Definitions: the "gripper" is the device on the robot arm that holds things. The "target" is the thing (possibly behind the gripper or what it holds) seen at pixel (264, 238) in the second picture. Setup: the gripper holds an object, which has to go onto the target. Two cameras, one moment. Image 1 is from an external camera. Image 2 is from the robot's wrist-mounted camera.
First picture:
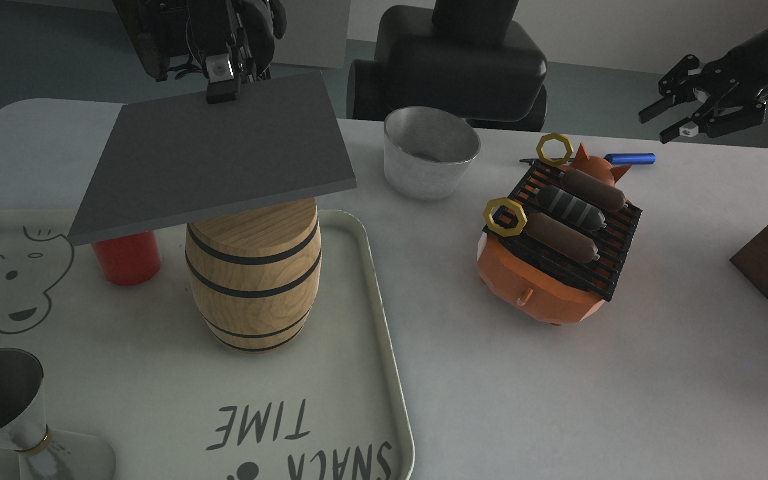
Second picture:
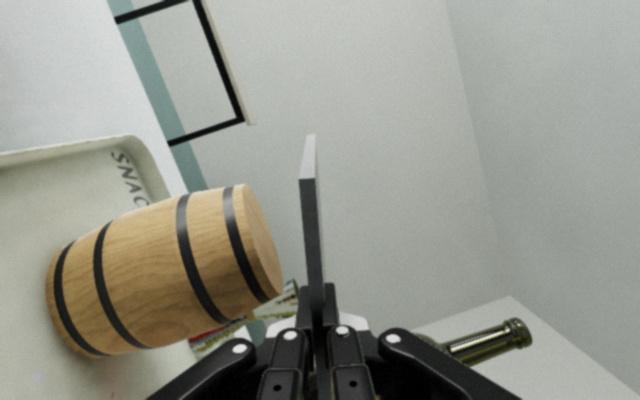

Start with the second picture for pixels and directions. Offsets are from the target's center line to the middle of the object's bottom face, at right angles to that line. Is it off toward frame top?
No
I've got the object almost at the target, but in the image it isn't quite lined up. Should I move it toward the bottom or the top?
top
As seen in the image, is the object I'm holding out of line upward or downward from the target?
downward
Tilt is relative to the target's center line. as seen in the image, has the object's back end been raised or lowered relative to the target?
it's been lowered.
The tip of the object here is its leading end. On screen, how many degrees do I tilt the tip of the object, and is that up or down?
15°, down
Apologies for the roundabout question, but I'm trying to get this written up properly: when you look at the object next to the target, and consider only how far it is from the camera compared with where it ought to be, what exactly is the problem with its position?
It's too close to the camera
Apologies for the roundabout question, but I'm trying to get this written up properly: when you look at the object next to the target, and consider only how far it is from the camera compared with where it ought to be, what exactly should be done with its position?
Move it farther from the camera
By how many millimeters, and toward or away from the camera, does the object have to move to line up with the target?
14.7 mm away from the camera.
